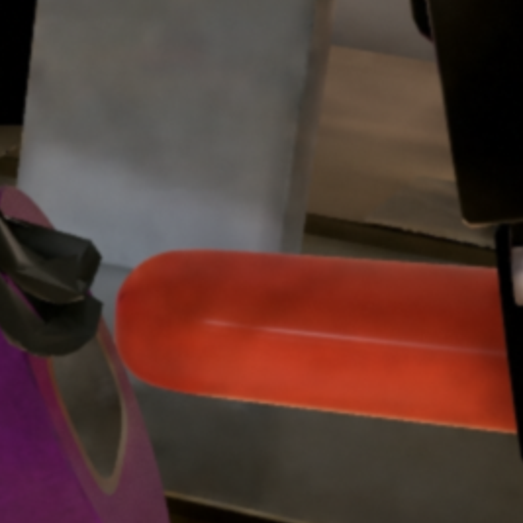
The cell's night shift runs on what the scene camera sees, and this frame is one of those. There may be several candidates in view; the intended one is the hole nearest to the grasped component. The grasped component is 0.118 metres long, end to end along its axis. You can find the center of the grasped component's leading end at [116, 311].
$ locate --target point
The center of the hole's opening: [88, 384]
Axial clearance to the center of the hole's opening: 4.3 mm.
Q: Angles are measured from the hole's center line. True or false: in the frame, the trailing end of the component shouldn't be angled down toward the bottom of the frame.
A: True
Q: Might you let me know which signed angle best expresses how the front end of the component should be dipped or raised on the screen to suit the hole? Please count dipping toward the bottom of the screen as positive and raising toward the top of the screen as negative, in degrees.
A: +27°
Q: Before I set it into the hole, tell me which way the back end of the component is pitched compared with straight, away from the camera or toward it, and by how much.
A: Away from the camera by 3°
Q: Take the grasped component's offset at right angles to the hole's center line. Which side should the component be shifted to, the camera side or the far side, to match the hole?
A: The camera side, 21.0 mm.
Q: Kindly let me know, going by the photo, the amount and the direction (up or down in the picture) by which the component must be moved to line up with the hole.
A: Down, 8.9 mm
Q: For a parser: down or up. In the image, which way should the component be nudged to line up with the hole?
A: down
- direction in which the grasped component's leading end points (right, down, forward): [-0.97, -0.10, 0.21]
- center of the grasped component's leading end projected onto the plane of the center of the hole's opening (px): [91, 321]
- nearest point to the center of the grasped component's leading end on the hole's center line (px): [114, 374]
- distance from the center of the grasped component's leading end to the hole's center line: 22.8 mm
